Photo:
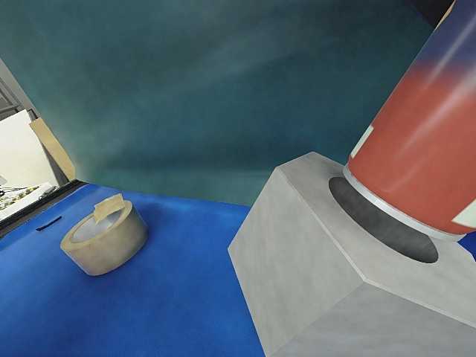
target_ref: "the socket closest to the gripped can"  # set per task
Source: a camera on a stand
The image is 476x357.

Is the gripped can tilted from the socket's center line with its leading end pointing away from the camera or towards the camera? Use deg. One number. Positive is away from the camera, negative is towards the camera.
1

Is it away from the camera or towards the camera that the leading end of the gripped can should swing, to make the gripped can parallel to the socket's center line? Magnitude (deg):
Towards, 1 degree

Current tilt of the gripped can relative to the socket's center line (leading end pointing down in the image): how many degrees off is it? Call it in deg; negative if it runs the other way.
4

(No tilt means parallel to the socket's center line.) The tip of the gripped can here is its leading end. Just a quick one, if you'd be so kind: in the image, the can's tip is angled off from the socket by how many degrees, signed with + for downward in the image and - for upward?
+4°

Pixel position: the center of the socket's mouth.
(379, 212)

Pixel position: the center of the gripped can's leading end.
(396, 196)

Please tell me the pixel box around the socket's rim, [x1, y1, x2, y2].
[328, 176, 438, 263]

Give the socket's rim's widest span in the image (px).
134 px

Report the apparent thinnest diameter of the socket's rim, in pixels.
38 px

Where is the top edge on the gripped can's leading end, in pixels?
(346, 166)

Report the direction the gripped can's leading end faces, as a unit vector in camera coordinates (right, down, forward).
[-0.33, 0.81, 0.49]

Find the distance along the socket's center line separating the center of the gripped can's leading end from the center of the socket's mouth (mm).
10.5 mm

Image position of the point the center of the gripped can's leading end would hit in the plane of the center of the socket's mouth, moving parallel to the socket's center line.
(379, 212)

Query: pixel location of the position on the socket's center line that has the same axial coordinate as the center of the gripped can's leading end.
(395, 196)

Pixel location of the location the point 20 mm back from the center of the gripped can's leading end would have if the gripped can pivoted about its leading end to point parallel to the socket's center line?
(433, 160)
